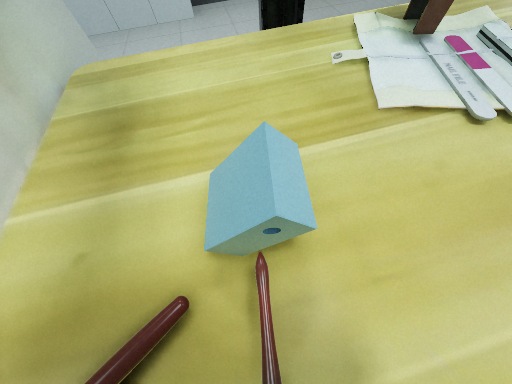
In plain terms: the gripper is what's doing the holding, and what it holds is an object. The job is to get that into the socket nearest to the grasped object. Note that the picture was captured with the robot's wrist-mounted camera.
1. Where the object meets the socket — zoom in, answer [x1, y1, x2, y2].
[180, 190, 320, 330]
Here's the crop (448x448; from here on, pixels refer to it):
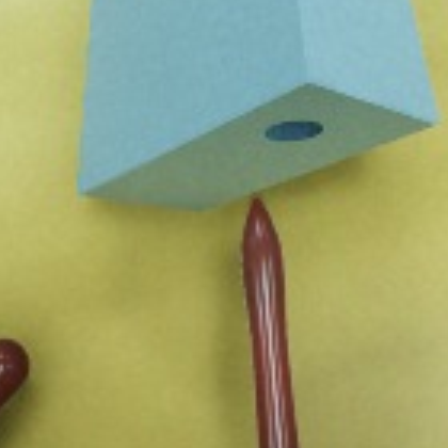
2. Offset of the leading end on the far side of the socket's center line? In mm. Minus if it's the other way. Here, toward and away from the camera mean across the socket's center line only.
-9.6
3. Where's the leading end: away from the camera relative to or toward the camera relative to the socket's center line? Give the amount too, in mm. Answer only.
9.6 mm toward
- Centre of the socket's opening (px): (293,131)
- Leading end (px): (256,196)
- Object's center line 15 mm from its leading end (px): (267,316)
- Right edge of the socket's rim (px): (323,128)
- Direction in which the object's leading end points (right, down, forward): [-0.08, -0.86, 0.50]
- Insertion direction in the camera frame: [-0.06, -0.85, 0.52]
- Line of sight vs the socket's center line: 70°
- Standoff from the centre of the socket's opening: 12.3 mm
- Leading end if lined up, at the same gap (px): (302,209)
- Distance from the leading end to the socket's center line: 11.6 mm
